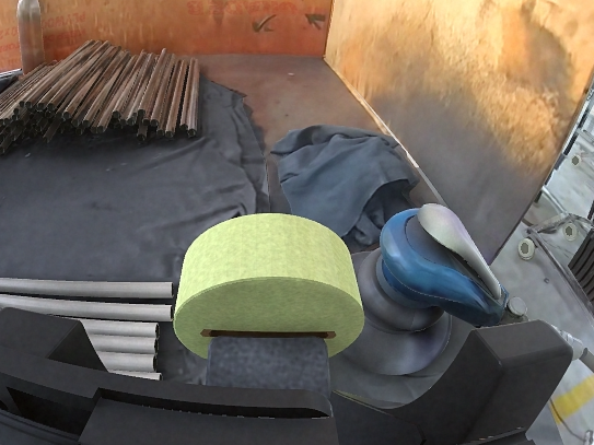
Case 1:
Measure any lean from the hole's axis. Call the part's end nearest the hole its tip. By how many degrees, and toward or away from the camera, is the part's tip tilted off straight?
7 degrees, toward the camera.
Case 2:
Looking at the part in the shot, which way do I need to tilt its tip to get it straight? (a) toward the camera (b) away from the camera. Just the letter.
b
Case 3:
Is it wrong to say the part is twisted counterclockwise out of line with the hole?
No
